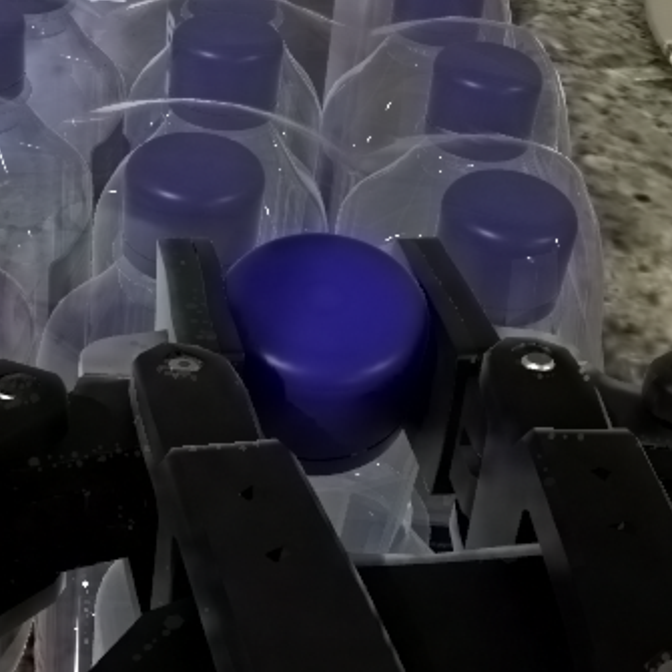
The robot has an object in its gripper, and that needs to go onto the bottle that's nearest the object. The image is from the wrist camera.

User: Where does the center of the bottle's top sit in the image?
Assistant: [347, 433]
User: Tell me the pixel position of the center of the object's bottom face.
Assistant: [308, 394]
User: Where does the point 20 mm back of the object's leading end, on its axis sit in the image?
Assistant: [324, 299]
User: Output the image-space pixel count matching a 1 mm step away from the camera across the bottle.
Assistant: 4.7
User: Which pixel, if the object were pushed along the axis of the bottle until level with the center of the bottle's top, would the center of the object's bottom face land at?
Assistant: [303, 417]
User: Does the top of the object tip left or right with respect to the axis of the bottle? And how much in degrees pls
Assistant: 0°
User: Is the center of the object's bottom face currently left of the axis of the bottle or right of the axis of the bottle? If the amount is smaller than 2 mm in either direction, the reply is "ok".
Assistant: Left
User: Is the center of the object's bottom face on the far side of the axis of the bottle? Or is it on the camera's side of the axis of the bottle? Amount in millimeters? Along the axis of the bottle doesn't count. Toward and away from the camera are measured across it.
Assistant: Far side, 2 mm
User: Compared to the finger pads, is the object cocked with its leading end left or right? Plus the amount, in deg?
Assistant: Right, 3°
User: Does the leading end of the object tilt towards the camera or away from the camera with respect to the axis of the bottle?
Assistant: Away
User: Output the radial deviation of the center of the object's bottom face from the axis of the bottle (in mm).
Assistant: 7 mm
